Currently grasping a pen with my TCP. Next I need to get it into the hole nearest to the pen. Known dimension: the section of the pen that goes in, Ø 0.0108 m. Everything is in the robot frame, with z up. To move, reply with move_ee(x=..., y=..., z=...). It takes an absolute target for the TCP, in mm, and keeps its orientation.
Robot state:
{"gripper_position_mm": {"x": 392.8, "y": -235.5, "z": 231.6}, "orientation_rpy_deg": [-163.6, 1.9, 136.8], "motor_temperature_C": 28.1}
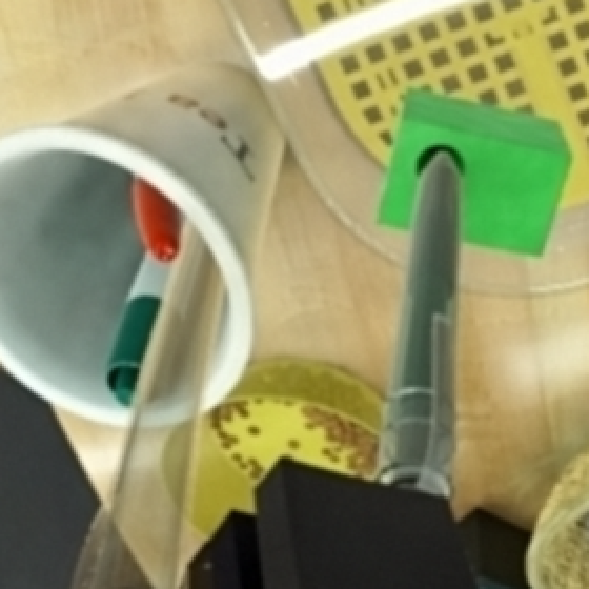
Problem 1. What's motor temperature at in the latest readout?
28.1 C
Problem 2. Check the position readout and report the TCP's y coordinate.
-235.5
